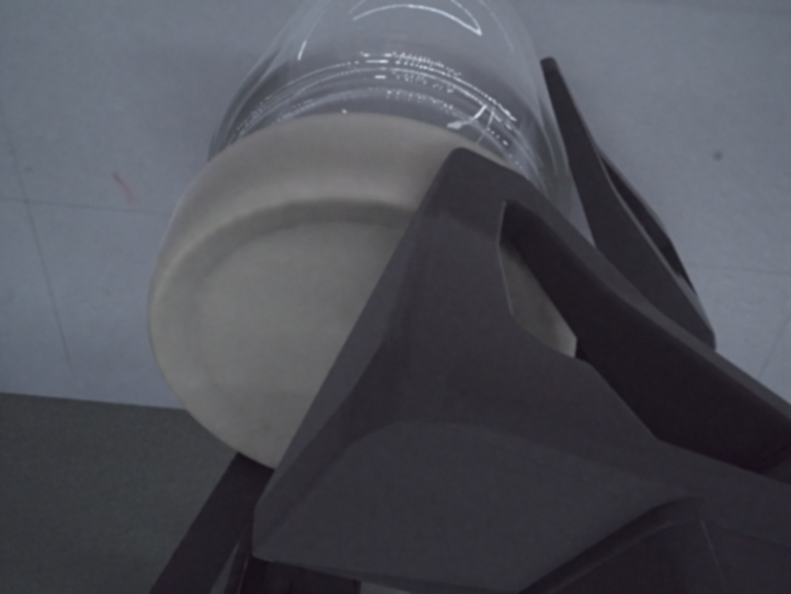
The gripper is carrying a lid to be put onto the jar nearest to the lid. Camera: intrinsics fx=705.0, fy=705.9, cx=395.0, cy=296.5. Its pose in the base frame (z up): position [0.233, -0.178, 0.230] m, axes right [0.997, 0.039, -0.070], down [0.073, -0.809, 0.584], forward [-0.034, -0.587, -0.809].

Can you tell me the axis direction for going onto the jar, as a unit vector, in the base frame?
[0.00, 0.00, -1.00]

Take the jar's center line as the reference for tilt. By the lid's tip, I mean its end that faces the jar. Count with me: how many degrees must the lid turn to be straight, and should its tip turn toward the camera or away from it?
5 degrees, away from the camera.

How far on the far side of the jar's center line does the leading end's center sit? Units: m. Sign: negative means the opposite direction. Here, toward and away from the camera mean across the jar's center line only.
+0.0067

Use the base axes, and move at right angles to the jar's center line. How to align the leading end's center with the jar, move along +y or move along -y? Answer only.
+y

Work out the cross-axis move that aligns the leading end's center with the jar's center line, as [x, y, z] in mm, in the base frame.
[1.6, 6.6, 0.0]

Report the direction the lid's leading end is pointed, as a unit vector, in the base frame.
[0.01, 0.09, -1.00]

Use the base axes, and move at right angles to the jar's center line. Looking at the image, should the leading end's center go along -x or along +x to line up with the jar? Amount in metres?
0.0016 m +x
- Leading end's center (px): (367, 299)
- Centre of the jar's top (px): (378, 259)
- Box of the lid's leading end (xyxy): [165, 111, 575, 429]
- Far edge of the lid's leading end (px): (346, 425)
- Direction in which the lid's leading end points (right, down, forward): [0.09, -0.65, 0.75]
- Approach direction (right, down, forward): [0.07, -0.58, 0.81]
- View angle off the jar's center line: 33°
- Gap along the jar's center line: 0.0056 m
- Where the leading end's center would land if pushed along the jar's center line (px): (370, 284)
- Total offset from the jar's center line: 0.0068 m
